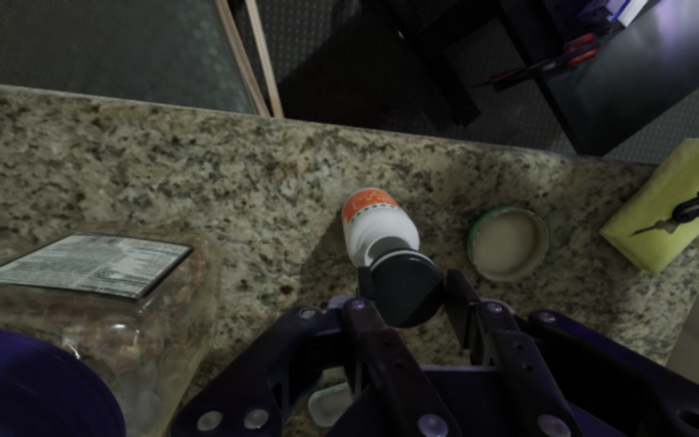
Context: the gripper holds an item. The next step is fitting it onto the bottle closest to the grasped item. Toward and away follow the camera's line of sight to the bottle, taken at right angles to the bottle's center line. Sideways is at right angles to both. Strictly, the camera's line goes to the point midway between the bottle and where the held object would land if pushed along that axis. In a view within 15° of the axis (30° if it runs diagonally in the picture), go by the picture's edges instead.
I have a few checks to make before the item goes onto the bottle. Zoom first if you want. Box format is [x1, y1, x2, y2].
[330, 220, 470, 360]
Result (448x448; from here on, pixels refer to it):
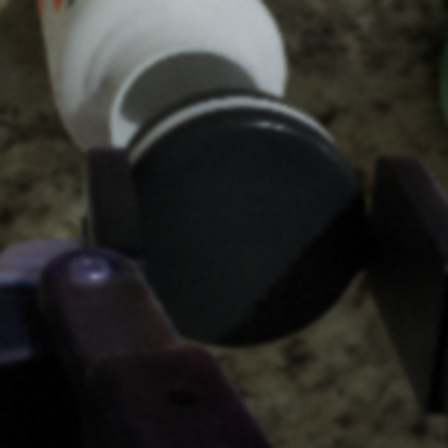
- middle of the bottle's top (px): (191, 122)
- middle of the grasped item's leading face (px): (226, 200)
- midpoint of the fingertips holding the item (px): (238, 206)
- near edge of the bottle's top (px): (159, 52)
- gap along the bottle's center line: 28.8 mm
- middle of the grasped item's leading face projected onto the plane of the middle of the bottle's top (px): (194, 130)
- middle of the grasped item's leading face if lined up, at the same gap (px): (224, 190)

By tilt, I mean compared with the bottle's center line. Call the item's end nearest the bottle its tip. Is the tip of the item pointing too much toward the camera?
No

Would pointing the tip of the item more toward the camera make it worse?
No
